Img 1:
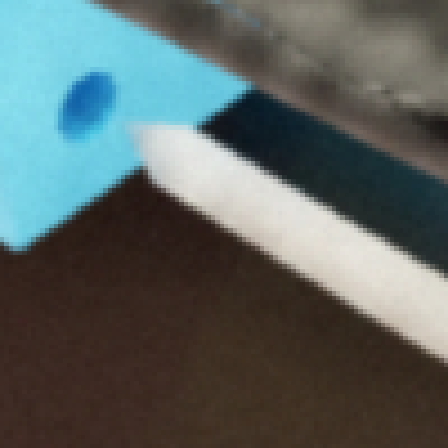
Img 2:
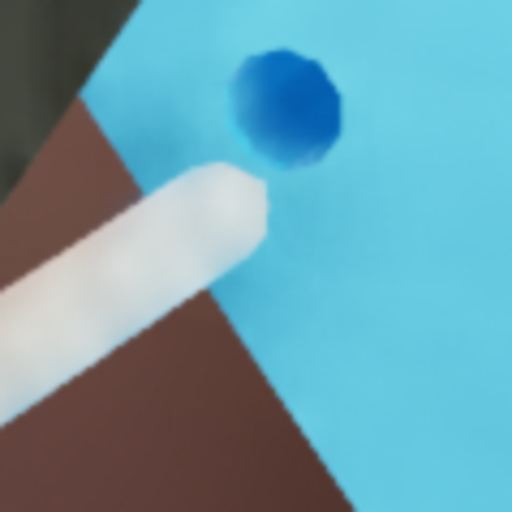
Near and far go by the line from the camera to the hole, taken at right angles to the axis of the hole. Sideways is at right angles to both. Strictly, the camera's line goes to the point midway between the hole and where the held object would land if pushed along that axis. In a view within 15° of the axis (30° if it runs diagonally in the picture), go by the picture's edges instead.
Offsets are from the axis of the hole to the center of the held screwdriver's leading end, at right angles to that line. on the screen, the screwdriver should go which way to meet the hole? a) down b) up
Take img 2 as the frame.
b

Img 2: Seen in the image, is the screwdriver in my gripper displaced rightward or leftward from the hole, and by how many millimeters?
Leftward, 0.8 mm

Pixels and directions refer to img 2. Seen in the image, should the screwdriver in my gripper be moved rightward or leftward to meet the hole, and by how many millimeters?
Rightward, 0.8 mm
